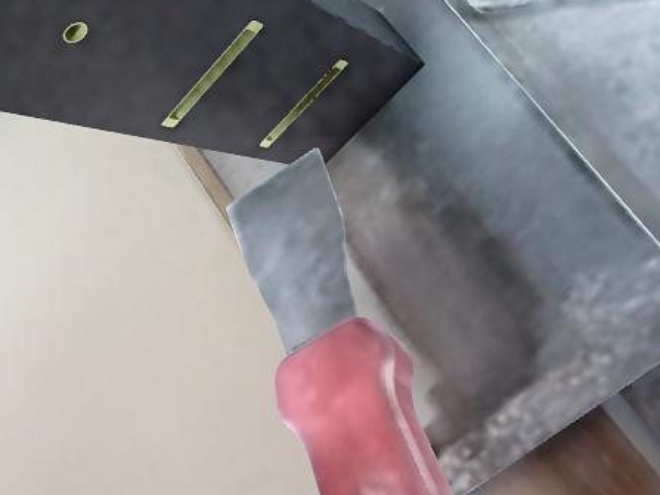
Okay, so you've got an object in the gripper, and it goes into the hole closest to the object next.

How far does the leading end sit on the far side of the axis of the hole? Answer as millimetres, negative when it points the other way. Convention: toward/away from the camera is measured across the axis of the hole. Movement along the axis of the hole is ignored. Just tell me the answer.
5
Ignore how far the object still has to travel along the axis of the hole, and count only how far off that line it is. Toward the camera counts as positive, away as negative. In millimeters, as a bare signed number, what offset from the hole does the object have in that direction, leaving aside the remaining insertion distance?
-5
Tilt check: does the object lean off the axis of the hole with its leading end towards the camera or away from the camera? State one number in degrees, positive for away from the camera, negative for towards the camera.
25
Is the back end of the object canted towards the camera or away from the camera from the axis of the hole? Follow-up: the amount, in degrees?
25 deg towards
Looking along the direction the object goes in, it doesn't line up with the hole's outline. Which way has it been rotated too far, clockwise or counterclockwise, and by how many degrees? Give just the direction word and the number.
clockwise 12
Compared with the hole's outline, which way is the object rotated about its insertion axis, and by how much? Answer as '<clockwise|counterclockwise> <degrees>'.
clockwise 12
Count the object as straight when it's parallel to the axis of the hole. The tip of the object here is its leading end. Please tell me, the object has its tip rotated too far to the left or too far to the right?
Too far to the right.
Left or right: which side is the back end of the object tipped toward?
Left
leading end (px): (271, 177)
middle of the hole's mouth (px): (211, 76)
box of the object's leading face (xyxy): [225, 145, 317, 208]
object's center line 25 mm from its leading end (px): (294, 244)
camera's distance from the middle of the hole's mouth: 22.5 cm
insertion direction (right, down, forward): [-0.56, -0.76, 0.33]
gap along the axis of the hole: 32 mm
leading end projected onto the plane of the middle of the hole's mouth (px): (207, 91)
